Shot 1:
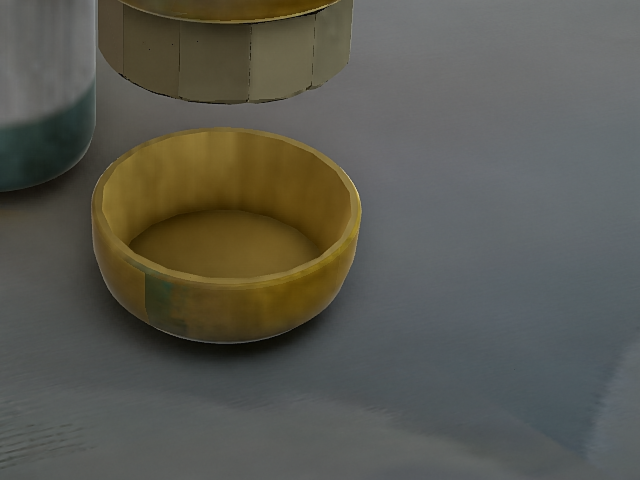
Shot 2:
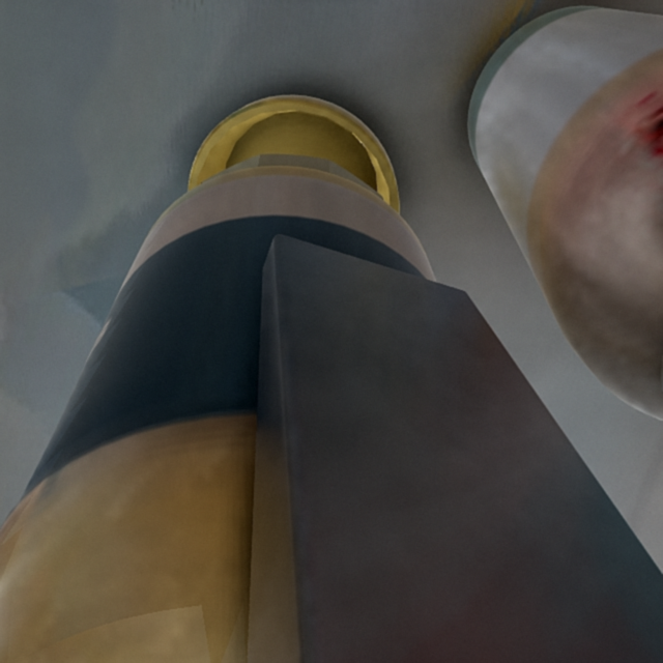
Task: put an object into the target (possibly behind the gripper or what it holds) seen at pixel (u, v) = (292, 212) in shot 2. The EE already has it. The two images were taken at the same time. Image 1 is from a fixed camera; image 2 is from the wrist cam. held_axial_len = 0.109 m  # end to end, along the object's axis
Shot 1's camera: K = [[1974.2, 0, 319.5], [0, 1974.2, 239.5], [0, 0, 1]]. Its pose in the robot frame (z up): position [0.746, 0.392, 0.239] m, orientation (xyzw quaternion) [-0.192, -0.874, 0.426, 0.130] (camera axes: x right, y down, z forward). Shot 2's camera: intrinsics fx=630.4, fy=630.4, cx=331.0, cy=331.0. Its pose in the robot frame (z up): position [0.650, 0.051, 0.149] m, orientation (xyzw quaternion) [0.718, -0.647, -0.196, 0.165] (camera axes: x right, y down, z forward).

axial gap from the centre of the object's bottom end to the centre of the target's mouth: 37.7 mm
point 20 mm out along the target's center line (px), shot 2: [282, 237]
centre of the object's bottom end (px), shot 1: [226, 51]
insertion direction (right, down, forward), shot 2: [0.07, -0.49, 0.87]
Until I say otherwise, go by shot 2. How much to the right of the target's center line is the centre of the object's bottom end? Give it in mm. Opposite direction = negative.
3.4
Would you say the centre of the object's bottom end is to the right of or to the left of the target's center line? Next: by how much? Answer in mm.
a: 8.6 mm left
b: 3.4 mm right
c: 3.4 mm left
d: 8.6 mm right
b
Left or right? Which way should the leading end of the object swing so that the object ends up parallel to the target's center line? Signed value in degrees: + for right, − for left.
7
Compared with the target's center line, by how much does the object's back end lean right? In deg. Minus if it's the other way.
7
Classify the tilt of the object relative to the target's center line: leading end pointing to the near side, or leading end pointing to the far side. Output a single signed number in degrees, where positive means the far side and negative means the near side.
-1
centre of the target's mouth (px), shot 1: [227, 201]
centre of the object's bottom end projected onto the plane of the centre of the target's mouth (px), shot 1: [220, 193]
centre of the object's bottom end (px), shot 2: [287, 265]
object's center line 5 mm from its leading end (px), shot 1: [226, 29]
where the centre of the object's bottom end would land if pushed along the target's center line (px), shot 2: [304, 213]
